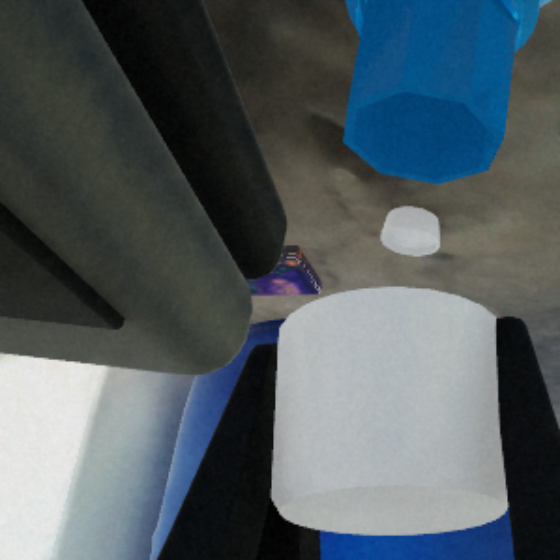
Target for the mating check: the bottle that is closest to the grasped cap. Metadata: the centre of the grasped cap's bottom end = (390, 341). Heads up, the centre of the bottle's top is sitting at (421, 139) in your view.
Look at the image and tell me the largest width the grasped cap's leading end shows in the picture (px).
225 px
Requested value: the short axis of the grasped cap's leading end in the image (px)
96 px
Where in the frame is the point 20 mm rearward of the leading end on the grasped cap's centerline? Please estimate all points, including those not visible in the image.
(392, 482)
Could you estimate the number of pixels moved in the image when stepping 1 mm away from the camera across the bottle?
3.8
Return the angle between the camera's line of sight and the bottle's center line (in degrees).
56 degrees
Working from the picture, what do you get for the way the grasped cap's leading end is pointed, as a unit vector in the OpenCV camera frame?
[-0.01, -0.92, 0.38]
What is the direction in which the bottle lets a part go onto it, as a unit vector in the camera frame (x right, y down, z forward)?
[0.15, -0.95, 0.29]
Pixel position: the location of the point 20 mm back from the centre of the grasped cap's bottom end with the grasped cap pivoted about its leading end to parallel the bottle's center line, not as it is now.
(368, 484)
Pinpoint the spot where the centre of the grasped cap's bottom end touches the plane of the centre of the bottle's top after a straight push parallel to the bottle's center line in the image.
(422, 129)
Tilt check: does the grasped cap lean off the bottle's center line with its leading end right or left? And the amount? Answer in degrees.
Left, 9 degrees
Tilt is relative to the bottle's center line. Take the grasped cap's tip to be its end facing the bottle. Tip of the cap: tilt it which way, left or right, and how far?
9° to the right
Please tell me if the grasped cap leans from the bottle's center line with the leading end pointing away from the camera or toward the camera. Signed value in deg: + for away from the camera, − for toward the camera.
6
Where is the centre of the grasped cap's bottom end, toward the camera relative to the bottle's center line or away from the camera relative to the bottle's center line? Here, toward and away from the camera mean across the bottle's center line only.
Toward
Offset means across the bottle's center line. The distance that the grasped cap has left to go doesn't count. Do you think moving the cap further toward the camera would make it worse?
Yes
